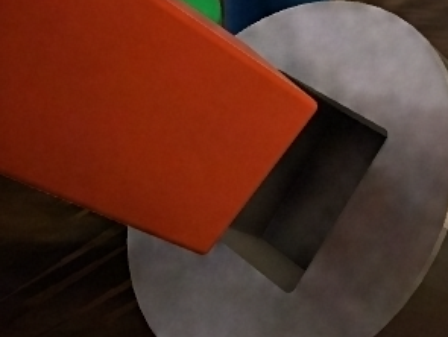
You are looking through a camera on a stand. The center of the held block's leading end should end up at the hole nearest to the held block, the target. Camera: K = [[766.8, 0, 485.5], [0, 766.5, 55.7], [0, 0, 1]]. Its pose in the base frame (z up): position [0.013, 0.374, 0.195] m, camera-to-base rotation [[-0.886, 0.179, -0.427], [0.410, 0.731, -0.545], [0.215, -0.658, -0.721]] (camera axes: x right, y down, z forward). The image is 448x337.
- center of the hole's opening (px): [281, 172]
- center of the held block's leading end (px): [229, 142]
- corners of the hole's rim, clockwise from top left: [274, 67], [391, 132], [290, 296], [180, 209]
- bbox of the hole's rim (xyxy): [180, 67, 391, 296]
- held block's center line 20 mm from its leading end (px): [132, 88]
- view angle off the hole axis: 40°
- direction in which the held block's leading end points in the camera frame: [0.52, 0.49, 0.70]
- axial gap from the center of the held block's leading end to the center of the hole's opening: 13.2 mm
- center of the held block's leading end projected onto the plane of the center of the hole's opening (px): [275, 165]
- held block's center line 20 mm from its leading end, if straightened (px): [143, 100]
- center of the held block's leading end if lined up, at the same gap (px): [236, 150]

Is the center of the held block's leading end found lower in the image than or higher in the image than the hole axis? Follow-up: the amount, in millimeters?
higher, 0.6 mm

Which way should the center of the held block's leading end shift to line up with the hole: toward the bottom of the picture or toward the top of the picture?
down

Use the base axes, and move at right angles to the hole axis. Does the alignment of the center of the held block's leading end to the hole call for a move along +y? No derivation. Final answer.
yes

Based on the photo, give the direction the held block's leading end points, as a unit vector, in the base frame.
[-0.67, 0.19, -0.72]

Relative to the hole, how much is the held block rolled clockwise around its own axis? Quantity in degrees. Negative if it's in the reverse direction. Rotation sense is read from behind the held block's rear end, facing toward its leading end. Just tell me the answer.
6

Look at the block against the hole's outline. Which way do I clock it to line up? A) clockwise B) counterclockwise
B

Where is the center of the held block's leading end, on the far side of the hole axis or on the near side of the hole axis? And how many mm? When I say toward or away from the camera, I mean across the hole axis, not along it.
far side, 2.1 mm

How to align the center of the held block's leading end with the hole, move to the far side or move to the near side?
near side

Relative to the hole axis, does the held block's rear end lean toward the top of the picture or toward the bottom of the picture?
up

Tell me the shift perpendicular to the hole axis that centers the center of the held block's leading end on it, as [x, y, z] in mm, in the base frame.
[-0.6, 2.0, 0.4]

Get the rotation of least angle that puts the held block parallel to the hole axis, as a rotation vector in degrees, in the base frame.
[-9, -5, 7]

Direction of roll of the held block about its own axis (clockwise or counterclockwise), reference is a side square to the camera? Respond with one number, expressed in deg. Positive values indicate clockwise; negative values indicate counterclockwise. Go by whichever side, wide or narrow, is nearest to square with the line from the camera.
10

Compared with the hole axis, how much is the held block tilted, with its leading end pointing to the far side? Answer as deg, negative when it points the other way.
-12

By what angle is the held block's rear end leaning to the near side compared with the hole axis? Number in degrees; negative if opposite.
-12
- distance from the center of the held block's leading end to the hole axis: 2.2 mm
